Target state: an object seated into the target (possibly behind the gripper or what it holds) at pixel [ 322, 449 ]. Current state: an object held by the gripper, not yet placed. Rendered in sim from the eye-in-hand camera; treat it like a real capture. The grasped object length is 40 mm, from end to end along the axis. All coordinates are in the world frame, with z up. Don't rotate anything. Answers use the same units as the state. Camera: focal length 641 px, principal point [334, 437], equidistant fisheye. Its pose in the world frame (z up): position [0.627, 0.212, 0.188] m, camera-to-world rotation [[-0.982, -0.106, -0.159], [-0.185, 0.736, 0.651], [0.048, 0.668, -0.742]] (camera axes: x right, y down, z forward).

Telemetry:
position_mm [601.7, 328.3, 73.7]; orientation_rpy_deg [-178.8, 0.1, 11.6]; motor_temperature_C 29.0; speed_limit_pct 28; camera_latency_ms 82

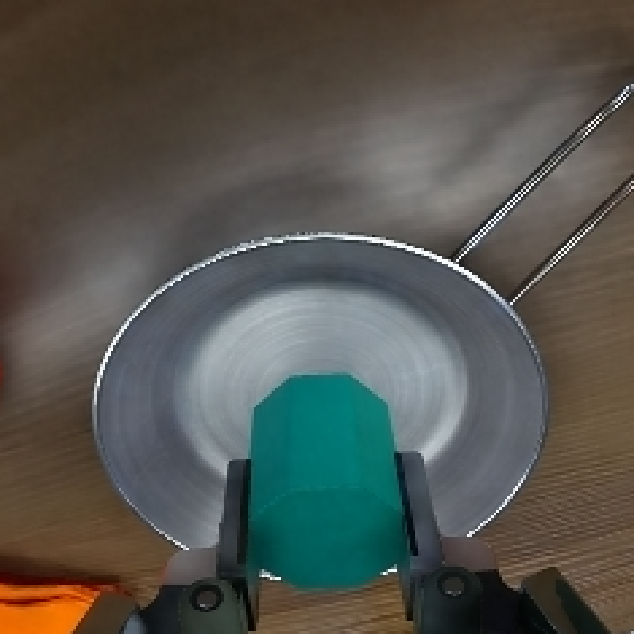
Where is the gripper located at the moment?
[601.7, 328.3, 73.7]
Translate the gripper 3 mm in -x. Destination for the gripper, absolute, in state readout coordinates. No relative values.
[598.7, 328.3, 73.7]
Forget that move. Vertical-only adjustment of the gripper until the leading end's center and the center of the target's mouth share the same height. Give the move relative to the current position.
[0.0, 0.0, -4.9]
